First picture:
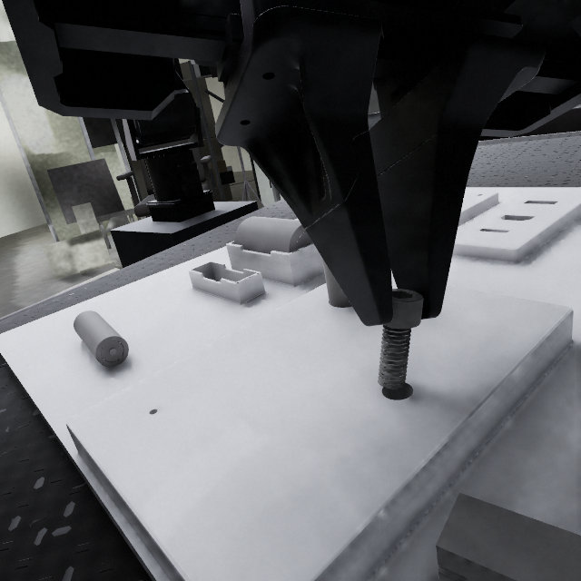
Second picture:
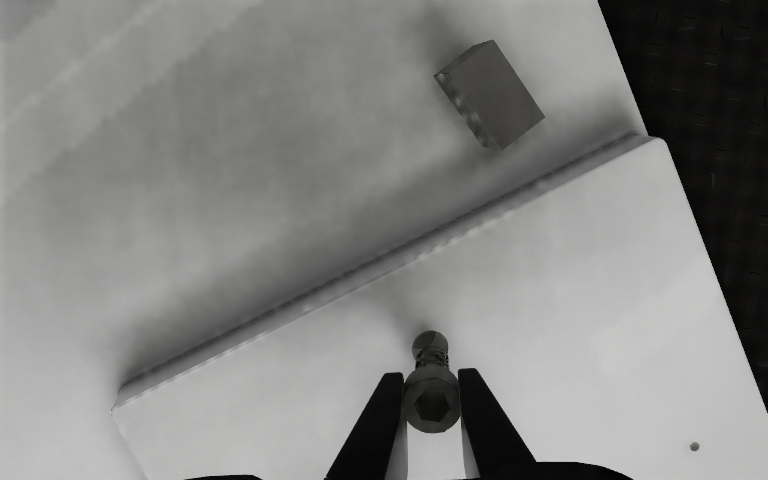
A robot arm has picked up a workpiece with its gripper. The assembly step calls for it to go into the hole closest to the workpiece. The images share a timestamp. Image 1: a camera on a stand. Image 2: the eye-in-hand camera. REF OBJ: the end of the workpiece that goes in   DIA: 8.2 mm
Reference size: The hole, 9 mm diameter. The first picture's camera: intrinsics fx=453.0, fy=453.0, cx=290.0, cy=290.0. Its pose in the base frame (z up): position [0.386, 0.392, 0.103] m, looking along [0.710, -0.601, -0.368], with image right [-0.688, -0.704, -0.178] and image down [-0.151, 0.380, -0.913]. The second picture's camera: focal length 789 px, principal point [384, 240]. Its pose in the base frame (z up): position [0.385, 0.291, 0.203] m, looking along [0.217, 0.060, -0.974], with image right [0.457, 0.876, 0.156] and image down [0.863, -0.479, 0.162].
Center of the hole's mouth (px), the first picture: [397, 390]
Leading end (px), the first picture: [391, 383]
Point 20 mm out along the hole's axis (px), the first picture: [391, 331]
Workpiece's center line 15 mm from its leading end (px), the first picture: [396, 337]
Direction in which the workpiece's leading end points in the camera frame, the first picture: [-0.03, 0.96, 0.29]
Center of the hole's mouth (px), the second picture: [430, 348]
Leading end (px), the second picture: [432, 361]
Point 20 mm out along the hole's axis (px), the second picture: [449, 375]
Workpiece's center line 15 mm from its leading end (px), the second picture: [432, 383]
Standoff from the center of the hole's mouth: 1 mm
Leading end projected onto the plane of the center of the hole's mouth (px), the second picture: [431, 359]
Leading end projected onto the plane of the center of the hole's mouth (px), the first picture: [391, 385]

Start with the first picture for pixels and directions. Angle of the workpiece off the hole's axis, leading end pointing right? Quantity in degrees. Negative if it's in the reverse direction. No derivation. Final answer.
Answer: -11

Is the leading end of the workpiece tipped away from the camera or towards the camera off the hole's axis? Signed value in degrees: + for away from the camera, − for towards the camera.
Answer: -7

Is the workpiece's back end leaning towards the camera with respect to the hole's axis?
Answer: No

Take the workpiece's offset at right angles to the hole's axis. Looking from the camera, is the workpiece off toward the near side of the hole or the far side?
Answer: Far side

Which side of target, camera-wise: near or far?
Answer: Far.

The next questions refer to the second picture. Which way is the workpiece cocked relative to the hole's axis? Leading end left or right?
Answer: Right

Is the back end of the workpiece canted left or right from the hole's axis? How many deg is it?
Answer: Left, 13°

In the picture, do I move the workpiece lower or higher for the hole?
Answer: Move it higher in the picture.

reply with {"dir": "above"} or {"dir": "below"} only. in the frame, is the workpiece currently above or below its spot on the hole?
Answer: {"dir": "below"}
